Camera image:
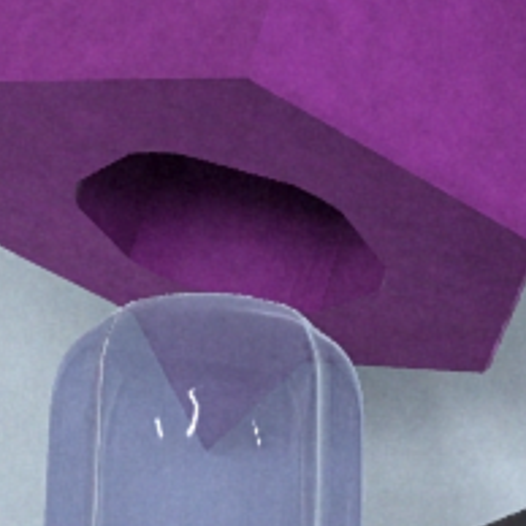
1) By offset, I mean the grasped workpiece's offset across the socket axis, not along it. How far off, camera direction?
6 mm too close to the camera.
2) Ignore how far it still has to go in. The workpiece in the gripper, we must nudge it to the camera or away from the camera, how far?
Away from the camera, 6 mm.
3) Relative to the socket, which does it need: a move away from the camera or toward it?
away
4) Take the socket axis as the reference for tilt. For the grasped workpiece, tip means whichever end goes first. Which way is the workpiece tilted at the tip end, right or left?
Left
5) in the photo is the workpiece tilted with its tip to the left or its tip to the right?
left
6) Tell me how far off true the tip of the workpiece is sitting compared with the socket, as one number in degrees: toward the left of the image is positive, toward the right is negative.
14°
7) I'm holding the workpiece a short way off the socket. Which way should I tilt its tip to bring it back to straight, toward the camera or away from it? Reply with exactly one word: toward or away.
toward
